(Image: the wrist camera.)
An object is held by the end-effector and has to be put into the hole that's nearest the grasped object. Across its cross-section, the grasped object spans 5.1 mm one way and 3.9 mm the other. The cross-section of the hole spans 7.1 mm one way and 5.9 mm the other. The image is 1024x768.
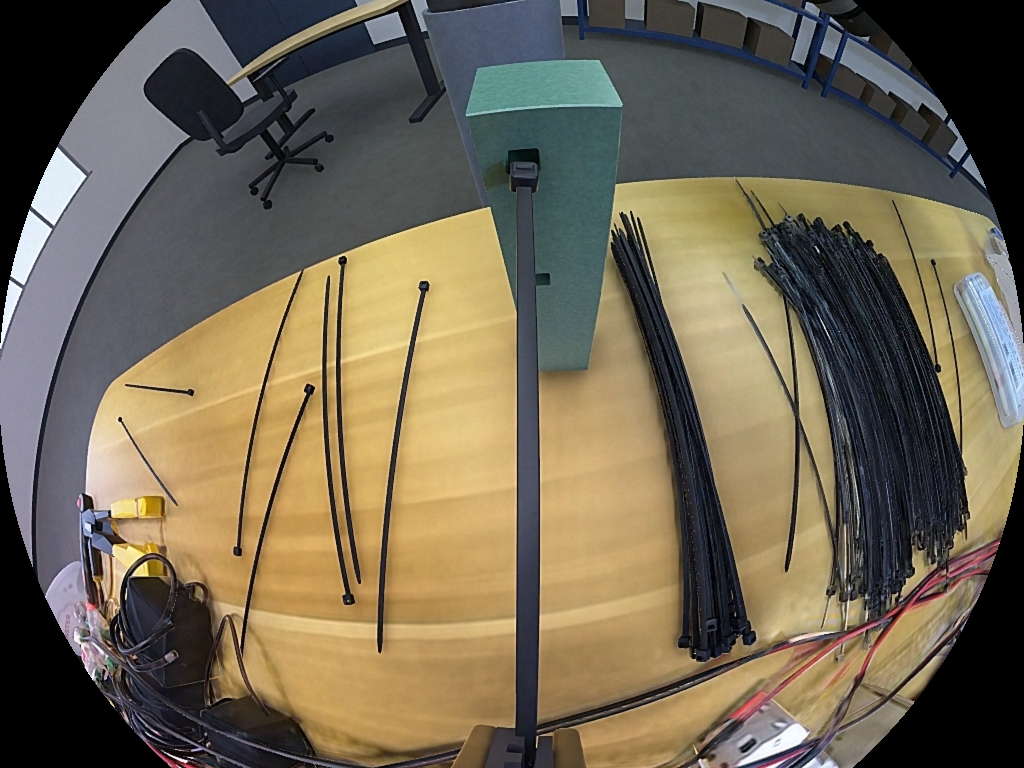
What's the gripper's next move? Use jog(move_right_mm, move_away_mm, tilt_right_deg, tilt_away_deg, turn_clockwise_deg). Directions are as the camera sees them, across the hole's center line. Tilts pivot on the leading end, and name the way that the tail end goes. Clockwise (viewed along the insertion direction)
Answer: jog(-0.4, 0.0, -1, -1, -10)
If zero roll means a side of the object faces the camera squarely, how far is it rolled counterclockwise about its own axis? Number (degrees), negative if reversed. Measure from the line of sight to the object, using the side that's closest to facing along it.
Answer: -4.7
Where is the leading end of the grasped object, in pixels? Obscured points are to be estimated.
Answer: (523, 168)
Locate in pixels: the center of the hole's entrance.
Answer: (521, 161)
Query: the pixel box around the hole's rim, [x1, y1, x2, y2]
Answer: [501, 147, 541, 174]
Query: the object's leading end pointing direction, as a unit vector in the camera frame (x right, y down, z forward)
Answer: [0.00, -0.95, 0.31]
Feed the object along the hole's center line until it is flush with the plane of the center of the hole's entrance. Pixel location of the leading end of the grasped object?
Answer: (523, 161)
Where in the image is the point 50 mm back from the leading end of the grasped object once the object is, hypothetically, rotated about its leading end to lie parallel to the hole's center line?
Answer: (524, 442)
